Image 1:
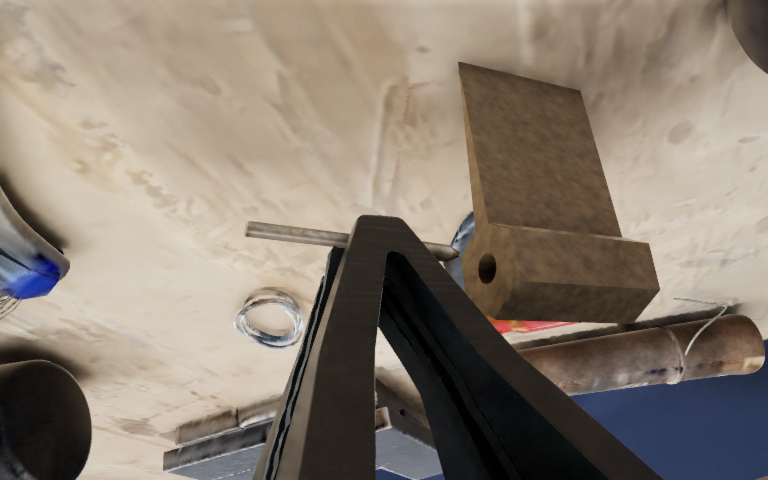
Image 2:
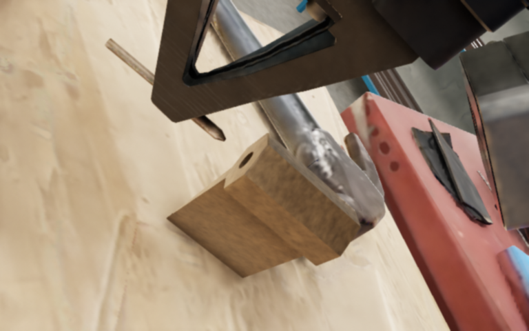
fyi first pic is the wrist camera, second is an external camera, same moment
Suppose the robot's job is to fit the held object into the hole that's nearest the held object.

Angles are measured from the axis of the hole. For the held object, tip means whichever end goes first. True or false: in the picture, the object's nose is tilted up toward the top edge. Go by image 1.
False
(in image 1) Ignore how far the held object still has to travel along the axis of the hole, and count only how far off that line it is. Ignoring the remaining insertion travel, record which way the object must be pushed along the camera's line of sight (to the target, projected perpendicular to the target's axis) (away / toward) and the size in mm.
Away, 1.7 mm
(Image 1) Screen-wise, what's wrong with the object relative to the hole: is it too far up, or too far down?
It's too far up on the screen.
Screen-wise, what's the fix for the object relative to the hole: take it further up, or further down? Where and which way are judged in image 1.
Take it further down on the screen.
